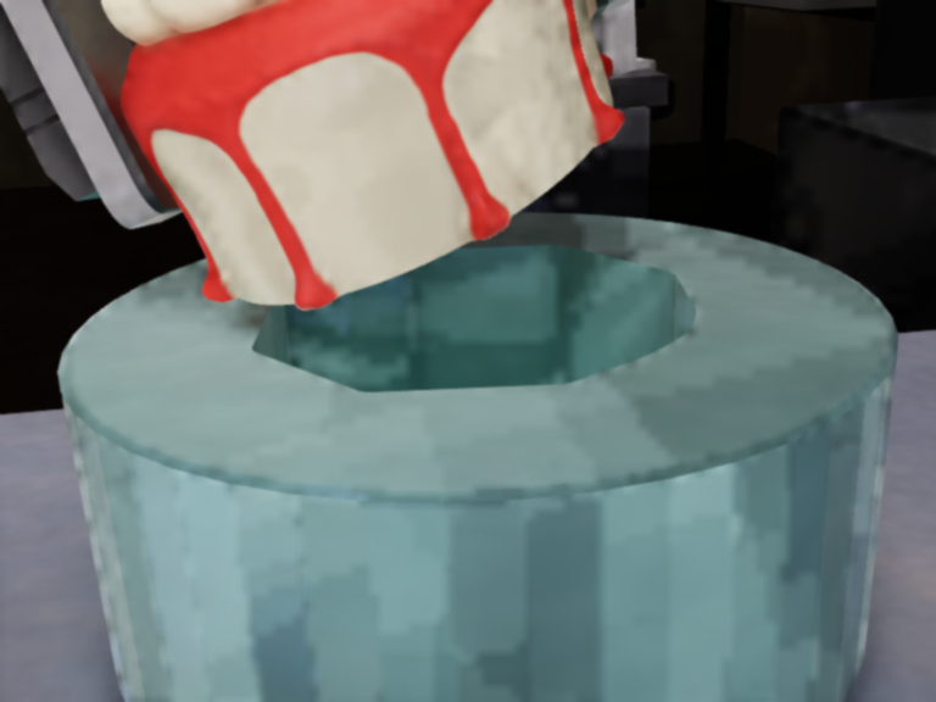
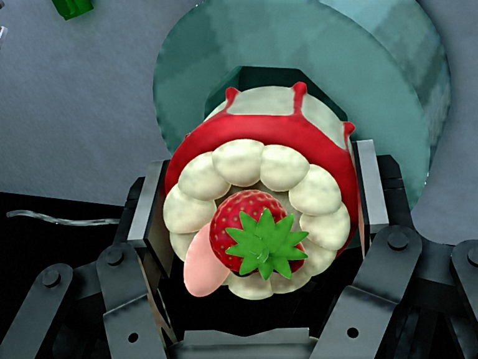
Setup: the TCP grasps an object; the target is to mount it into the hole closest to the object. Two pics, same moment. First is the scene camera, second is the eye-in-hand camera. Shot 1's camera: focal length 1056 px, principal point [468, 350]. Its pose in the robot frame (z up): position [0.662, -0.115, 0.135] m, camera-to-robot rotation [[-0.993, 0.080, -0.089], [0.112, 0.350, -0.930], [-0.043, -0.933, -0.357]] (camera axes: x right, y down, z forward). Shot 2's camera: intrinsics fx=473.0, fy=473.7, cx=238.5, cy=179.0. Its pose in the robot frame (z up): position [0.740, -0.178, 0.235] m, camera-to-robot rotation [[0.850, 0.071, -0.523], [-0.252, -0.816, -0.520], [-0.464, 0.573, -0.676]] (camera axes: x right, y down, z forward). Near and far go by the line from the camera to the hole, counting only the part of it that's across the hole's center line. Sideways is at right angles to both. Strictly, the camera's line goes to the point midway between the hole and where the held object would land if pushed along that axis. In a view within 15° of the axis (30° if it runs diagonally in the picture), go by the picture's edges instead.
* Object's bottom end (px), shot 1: [417, 181]
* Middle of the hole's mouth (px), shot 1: [474, 304]
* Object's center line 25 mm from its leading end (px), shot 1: [343, 25]
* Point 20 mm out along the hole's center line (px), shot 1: [469, 180]
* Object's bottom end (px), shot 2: [269, 167]
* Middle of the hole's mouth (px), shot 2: [273, 141]
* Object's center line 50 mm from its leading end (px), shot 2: [255, 244]
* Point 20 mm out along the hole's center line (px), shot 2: [253, 167]
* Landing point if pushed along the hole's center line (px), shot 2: [290, 140]
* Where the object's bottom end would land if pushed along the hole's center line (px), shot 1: [424, 310]
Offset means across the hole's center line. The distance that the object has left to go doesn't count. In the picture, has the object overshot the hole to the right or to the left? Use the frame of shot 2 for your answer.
It has overshot to the right.
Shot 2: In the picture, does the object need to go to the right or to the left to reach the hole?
It needs to go to the left.
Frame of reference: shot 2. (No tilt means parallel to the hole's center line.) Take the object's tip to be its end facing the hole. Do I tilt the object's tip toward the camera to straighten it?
Yes.
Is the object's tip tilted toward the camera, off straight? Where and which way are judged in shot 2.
No.
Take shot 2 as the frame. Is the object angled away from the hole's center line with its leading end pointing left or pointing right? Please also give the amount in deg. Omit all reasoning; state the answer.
Left, 11 degrees
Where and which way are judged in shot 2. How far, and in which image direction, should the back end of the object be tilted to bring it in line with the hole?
11° to the left
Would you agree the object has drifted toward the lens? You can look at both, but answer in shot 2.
Yes
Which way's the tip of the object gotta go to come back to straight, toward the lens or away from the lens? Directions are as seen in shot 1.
Toward
